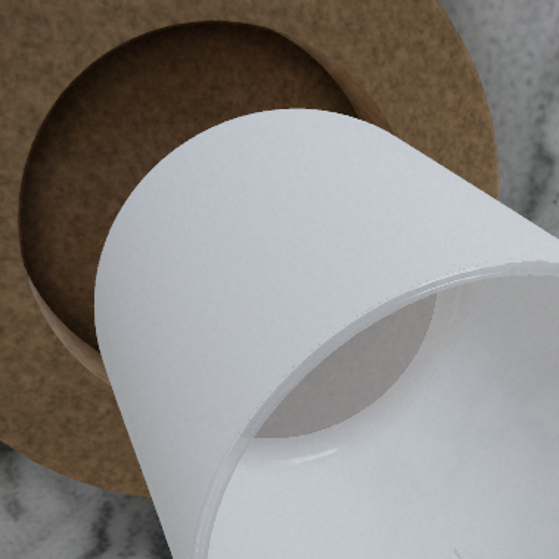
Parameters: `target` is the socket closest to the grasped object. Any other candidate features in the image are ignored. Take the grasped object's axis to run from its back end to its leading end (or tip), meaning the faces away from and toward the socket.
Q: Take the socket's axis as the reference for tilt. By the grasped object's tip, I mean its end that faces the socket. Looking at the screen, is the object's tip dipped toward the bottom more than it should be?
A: No
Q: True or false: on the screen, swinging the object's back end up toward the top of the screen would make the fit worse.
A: False
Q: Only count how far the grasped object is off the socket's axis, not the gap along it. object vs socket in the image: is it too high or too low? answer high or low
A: low
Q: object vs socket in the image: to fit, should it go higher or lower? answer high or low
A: high
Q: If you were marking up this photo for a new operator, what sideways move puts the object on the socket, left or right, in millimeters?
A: Left, 1.8 mm
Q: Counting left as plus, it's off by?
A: -1.8 mm
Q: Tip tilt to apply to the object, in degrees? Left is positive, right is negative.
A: +2.0°
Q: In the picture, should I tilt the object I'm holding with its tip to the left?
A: Yes
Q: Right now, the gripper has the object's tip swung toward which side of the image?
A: Right
